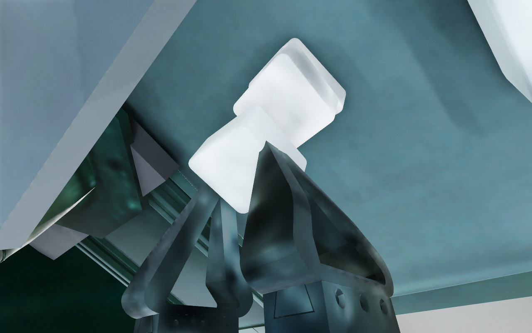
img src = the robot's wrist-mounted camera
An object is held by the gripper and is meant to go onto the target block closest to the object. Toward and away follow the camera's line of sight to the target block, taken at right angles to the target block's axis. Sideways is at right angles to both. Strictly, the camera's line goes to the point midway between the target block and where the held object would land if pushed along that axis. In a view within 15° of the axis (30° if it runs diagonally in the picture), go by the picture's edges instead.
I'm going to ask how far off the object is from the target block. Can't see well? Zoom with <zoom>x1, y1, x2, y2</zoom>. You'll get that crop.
<zoom>170, 20, 400, 250</zoom>
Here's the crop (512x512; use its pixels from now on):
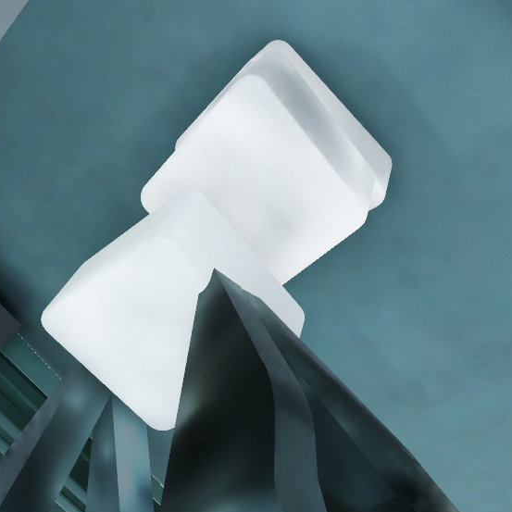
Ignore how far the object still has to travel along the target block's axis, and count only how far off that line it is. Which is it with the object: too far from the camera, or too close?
Too far from the camera, 23 mm.
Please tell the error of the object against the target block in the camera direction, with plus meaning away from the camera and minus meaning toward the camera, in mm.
+23 mm
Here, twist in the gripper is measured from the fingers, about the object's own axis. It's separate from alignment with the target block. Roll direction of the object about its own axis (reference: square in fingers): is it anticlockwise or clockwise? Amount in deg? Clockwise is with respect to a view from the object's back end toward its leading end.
clockwise, 1°
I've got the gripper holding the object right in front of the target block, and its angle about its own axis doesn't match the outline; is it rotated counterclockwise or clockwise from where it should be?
It's rotated 6° clockwise from where it should be.
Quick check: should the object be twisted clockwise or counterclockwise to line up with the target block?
counterclockwise
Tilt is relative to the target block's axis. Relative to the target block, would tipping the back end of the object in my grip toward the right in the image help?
No
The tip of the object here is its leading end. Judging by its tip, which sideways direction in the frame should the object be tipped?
Right
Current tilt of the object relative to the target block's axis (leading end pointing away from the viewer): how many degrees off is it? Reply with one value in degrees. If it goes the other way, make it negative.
-1
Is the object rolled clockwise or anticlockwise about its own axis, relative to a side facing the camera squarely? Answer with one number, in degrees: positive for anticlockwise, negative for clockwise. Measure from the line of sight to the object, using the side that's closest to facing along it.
-24
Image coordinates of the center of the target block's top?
(247, 205)
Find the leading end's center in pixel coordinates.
(190, 292)
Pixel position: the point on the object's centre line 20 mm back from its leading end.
(161, 345)
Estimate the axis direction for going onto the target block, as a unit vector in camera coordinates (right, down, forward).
[0.29, -0.55, 0.78]
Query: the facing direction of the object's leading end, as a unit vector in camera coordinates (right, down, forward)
[0.27, -0.59, 0.76]
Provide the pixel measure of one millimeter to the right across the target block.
4.6
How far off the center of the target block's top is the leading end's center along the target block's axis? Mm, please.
7 mm
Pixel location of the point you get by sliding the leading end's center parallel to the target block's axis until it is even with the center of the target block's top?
(199, 277)
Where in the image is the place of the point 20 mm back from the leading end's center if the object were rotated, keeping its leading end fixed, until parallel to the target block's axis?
(159, 342)
